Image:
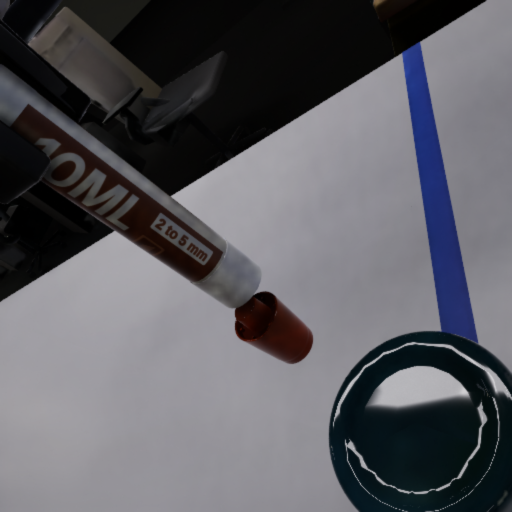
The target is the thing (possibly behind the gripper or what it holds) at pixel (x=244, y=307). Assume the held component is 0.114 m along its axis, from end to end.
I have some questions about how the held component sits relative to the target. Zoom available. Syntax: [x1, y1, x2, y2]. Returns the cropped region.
[170, 220, 290, 340]
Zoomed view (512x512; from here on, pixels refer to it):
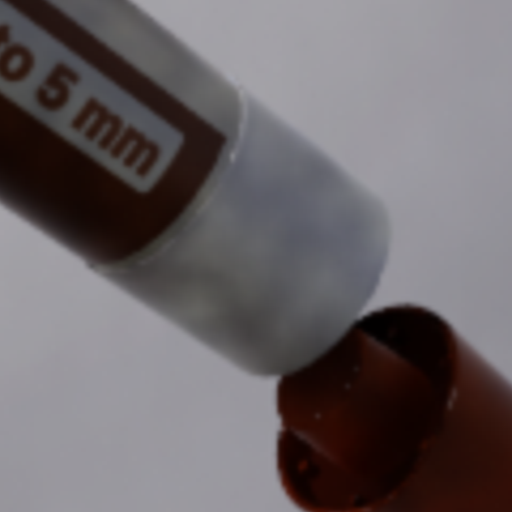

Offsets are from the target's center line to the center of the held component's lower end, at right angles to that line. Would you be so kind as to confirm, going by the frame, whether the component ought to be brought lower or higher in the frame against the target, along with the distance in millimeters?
Lower, 5.5 mm

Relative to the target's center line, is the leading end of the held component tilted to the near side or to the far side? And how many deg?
1 deg to the near side

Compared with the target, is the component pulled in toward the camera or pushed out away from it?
Pushed out

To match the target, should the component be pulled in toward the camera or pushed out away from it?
Pulled in
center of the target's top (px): (317, 373)
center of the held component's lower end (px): (308, 279)
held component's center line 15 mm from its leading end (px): (172, 180)
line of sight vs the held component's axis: 57 deg
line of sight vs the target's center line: 54 deg
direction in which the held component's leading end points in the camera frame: [0.66, 0.53, 0.54]

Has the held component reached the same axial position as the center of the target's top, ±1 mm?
yes
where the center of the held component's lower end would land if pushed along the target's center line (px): (311, 281)
